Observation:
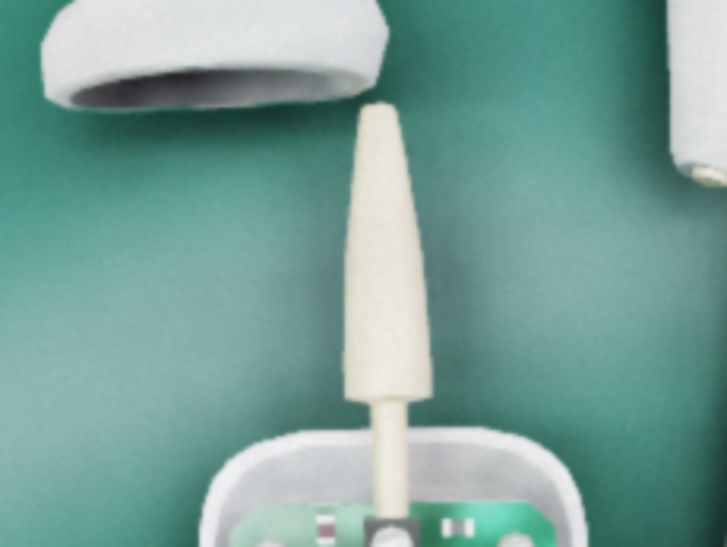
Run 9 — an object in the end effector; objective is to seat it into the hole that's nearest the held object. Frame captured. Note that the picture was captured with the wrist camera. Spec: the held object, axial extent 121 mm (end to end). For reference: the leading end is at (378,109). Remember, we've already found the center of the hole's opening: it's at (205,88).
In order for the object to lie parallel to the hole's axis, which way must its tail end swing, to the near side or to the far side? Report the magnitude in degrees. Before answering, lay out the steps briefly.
If it were straight, the object would be seen about 73° from end-on
It's seen about 67° from end-on
Its tail end leans 73 - 67 = 6° to the near side, so its leading end points to the far side
Final answer: 6° to the far side
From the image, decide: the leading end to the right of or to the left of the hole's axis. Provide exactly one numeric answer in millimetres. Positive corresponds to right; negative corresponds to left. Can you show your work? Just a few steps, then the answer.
Leading end at (378,109), hole at (205,88)
Gap along the axis ≈ 0.9 mm
Pushed straight in, it lands at (378,99)
Its miss has a component of 174.3 px right
Scale that way ≈ 12.97 px/mm
Offset = 174.3 / 12.97 = 13.4 mm
Final answer: 13.4
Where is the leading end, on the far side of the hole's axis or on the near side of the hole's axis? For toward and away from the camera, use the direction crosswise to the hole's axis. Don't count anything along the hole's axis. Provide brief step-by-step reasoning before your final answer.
Leading end at (378,109), hole at (205,88)
Gap along the axis ≈ 0.9 mm
Pushed straight in, it lands at (378,99)
Its miss has a component of 6.0 px to the far side
Scale that way ≈ 3.68 px/mm
Offset = 6.0 / 3.68 = 1.6 mm
Final answer: Far side
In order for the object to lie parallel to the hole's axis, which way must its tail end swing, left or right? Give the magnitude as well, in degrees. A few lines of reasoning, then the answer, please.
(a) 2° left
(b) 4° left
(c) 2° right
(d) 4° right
Leading end at (378,109)
30 mm back along its center line: (390,466)
If it were straight, that would be at (358,462)
The difference has a component of 26.7 px right
At about 12.36 px/mm, that's 26.7 / 12.36 = 2.2 mm
Its tail end leans asin(2.2 / 30) = 4° that way, so its leading end points left
Final answer: b
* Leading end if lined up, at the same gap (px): (204,98)
